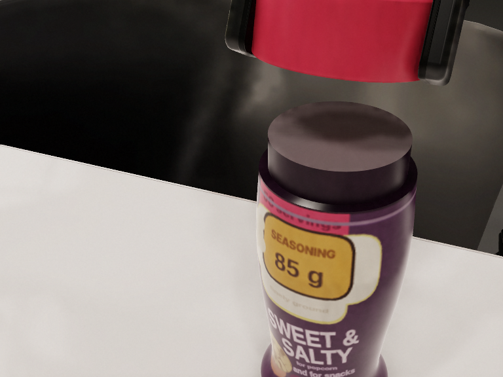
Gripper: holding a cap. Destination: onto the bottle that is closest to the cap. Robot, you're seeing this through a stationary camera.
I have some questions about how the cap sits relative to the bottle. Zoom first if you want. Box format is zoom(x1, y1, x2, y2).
zoom(190, 0, 430, 240)
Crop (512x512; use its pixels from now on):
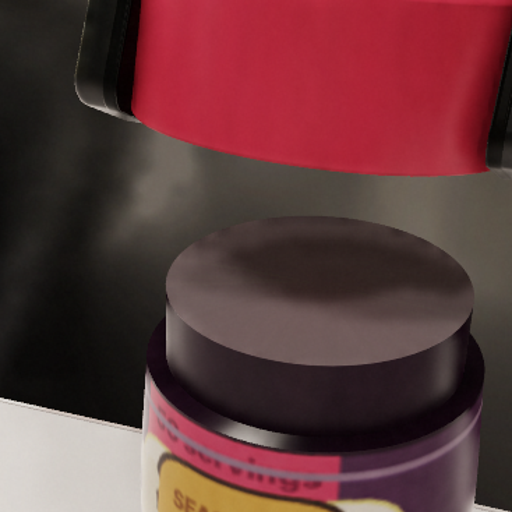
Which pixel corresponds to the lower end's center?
(319, 129)
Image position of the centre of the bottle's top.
(318, 283)
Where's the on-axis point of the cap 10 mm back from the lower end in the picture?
(331, 52)
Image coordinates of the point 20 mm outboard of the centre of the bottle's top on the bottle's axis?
(327, 147)
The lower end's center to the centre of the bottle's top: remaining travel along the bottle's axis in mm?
21 mm
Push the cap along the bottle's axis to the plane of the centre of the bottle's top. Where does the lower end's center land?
(310, 273)
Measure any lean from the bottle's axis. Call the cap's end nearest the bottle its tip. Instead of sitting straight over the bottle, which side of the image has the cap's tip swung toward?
Left
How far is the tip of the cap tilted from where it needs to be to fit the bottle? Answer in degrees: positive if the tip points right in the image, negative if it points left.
-5°
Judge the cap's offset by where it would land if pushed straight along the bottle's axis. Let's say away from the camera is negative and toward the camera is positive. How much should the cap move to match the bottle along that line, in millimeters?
+3 mm
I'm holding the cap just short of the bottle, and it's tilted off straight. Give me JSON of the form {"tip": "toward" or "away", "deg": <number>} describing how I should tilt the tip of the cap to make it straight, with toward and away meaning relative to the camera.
{"tip": "away", "deg": 12}
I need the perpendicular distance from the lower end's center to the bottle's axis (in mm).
3
